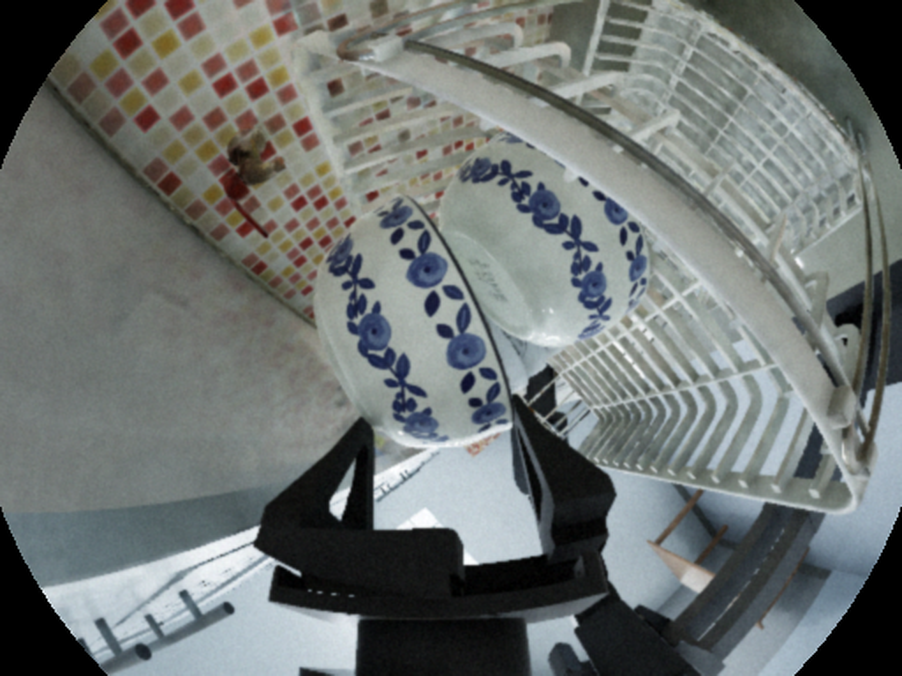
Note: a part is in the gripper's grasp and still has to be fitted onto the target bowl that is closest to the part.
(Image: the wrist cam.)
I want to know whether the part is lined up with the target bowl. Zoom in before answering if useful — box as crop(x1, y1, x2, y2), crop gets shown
crop(260, 150, 580, 470)
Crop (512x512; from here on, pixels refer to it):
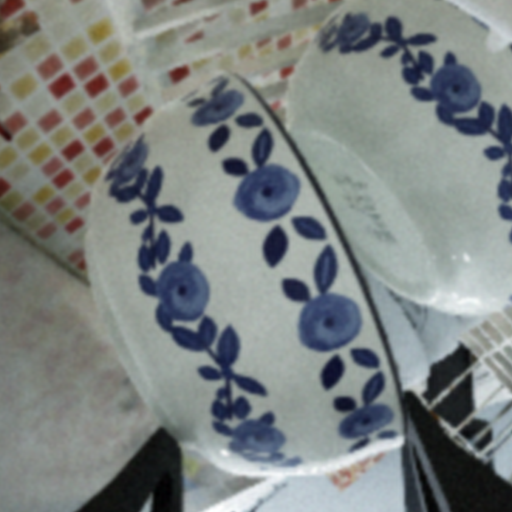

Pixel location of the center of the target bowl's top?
(358, 217)

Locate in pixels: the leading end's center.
(305, 262)

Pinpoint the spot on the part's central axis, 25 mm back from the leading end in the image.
(245, 290)

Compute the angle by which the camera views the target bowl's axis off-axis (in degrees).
72

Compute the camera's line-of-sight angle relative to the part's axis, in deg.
81

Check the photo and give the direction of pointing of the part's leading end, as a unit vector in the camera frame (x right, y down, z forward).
[0.90, -0.43, 0.12]

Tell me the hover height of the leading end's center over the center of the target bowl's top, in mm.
28

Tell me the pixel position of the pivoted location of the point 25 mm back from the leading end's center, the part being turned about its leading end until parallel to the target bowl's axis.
(253, 303)

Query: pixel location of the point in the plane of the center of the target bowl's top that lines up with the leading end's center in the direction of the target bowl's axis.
(360, 218)

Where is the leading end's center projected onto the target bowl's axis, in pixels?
(303, 261)

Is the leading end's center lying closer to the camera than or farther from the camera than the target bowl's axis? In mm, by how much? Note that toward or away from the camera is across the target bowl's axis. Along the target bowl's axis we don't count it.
Unclear from this view: somewhere between 3 mm closer and 12 mm farther. I'd look again from closer, or from another side.

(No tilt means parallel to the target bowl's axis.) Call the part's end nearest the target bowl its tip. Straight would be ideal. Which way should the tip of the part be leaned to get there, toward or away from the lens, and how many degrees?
Away from the lens, 2°

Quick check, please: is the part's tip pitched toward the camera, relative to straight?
Yes

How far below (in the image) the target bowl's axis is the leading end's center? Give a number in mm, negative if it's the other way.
1
